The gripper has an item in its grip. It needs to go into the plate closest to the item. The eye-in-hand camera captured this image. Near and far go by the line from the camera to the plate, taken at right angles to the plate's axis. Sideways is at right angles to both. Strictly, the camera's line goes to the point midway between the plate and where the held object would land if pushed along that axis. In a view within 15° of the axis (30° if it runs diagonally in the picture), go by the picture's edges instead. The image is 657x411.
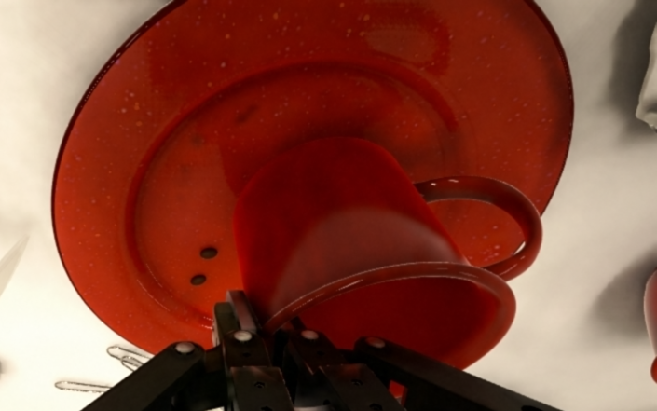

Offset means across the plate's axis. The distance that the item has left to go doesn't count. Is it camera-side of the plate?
Yes.
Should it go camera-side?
No.
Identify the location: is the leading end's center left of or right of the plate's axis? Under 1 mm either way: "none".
right
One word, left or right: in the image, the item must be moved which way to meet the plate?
left
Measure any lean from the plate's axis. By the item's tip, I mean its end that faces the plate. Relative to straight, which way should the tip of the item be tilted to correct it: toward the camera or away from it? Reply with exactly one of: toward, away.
away
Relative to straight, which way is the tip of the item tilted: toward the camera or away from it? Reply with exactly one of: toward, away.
toward
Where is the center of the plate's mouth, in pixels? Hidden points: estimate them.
[295, 232]
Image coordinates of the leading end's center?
[313, 211]
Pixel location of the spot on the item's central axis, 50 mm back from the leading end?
[345, 289]
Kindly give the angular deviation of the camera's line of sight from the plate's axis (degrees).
42°
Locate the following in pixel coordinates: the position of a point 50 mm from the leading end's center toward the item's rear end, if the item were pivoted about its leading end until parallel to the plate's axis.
[342, 285]
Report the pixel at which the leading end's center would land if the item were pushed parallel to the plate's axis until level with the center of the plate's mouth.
[308, 198]
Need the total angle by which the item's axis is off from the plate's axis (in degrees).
4°
